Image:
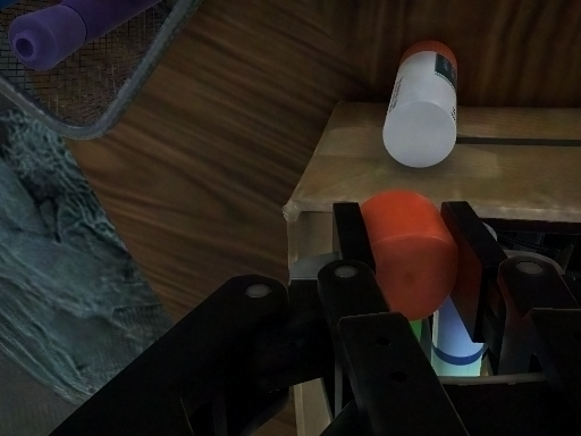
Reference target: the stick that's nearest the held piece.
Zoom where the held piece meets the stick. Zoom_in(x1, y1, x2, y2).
zoom_in(190, 50, 530, 390)
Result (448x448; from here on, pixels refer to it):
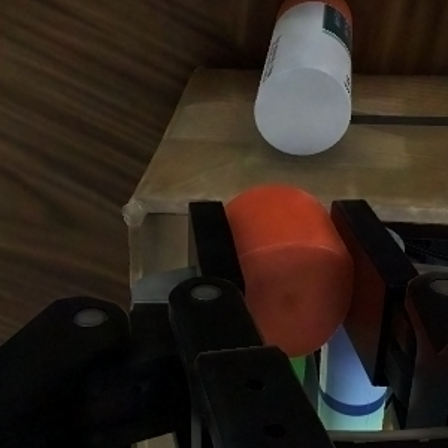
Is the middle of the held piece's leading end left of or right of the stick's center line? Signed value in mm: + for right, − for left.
-2.8
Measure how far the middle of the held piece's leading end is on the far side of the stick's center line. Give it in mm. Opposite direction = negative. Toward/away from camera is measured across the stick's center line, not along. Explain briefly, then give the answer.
Leading end at (271, 242), stick at (301, 112)
Gap along the axis ≈ 57.7 mm
Pushed straight on, it lands at (288, 132)
Its miss has a component of 21.4 px away from the camera
Scale that way ≈ 3.32 px/mm
Offset = 21.4 / 3.32 = 6.4 mm
Final answer: 6.4
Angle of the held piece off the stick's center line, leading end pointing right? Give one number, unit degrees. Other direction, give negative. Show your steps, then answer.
Leading end at (271, 242)
20 mm back along its center line: (285, 288)
If it were straight, that would be at (262, 296)
The difference has a component of 21.4 px right
At about 5.11 px/mm, that's 21.4 / 5.11 = 4.2 mm
Its tail end leans asin(4.2 / 20) = 12° that way, so its leading end points left
Final answer: -12
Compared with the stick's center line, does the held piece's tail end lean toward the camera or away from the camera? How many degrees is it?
Toward, 7°
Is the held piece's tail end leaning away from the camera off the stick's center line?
No
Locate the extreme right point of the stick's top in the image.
(351, 118)
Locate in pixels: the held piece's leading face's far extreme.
(265, 297)
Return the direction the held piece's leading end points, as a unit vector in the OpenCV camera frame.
[0.01, -0.43, 0.90]
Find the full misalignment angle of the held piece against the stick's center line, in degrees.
14°
